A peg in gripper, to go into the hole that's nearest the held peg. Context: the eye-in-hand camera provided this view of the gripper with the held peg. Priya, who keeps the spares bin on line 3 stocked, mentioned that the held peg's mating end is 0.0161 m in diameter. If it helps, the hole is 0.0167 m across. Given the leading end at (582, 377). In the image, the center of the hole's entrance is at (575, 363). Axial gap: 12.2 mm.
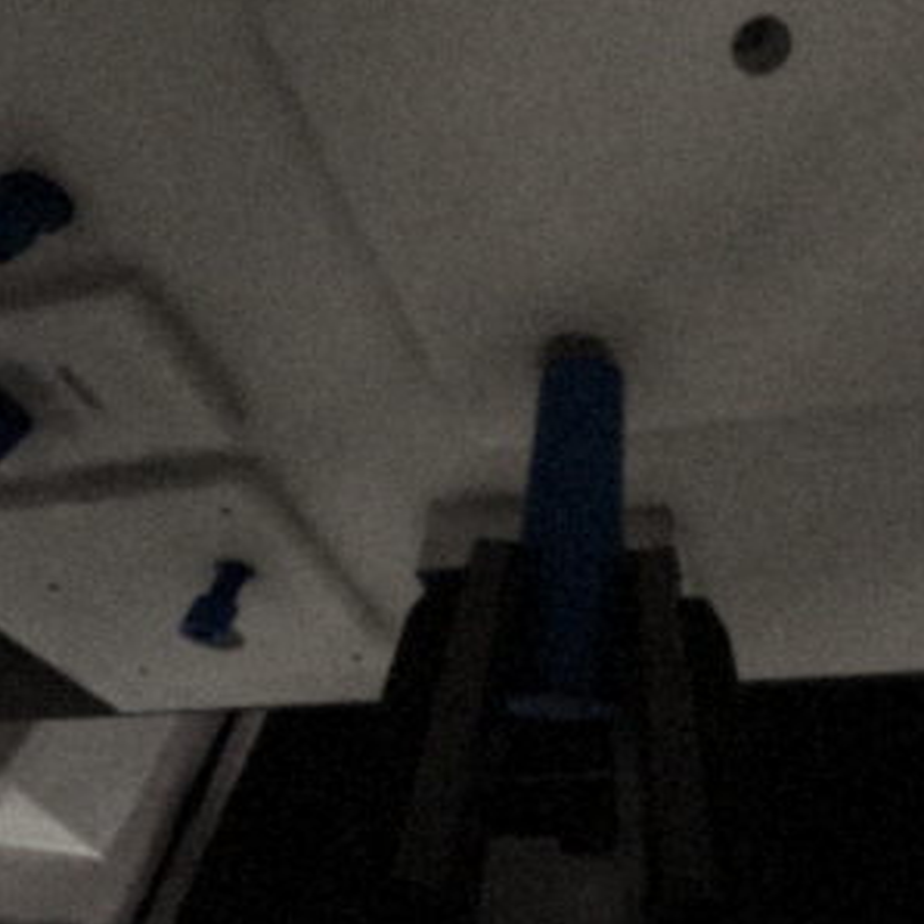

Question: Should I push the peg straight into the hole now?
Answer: Not yet. Swing the peg's back end 10° toward the camera, pivoting on its leading end. Move the peg 1.7 mm left and 8.5 mm away from the camera. Then push it straight in.

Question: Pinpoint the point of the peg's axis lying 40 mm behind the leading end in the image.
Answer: (567, 619)

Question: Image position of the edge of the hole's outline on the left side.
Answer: (535, 360)

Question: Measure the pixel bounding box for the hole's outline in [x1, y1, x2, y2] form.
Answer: [536, 333, 614, 391]

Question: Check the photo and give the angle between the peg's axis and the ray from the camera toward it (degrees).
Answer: 56°

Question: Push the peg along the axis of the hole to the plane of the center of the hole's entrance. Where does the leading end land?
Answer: (585, 334)

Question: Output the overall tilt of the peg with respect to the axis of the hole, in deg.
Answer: 10°
